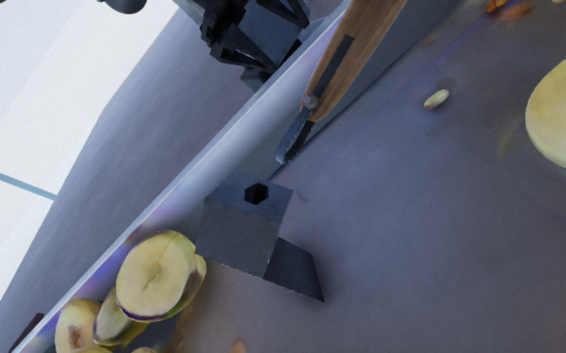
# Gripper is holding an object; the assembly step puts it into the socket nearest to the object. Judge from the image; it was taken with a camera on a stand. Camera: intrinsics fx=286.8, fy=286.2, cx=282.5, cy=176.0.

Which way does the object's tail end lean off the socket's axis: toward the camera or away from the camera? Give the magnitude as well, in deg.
away, 5°

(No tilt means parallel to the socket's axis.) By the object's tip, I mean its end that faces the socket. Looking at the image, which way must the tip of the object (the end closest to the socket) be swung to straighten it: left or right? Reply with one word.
right

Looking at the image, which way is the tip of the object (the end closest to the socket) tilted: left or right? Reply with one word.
left

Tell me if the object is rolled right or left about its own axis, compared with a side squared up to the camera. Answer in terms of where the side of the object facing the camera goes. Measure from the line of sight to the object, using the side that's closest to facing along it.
left

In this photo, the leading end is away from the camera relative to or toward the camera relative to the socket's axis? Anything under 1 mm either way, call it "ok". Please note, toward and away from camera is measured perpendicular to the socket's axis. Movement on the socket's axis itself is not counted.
toward

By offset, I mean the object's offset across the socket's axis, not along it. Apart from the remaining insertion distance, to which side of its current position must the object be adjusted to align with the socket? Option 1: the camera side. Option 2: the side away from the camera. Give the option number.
2

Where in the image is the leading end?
(281, 162)

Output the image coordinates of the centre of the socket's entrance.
(256, 192)

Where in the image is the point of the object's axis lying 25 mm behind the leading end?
(309, 114)

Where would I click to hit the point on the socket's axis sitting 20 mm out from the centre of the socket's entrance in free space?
(266, 157)

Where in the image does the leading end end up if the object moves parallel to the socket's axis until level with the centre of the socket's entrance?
(269, 202)
